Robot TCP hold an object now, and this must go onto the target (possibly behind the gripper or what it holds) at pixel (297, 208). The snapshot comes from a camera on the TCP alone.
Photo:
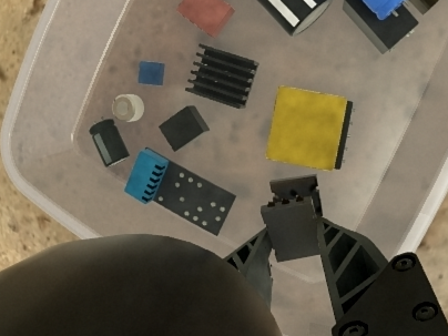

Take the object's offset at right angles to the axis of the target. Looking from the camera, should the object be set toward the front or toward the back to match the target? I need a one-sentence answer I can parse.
It should be set toward the front.

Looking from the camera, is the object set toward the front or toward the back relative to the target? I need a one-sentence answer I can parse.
It is set toward the back.

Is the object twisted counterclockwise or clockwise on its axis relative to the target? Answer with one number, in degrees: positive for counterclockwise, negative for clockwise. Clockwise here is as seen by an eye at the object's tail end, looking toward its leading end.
4

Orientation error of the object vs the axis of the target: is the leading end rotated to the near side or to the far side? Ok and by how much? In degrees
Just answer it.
Near side, 14°

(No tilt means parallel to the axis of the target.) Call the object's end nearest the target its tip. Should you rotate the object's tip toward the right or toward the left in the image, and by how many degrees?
Toward the right, 8°

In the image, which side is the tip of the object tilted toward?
Left

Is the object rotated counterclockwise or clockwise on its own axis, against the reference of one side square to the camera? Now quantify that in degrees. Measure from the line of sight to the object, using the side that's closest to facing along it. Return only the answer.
Counterclockwise, 13°
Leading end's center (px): (293, 227)
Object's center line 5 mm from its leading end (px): (293, 234)
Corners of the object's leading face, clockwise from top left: (261, 205), (311, 195), (324, 246), (277, 255)
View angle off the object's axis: 35°
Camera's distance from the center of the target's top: 16.8 cm
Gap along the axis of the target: 8.6 mm
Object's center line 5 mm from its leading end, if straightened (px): (292, 231)
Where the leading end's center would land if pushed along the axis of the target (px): (295, 220)
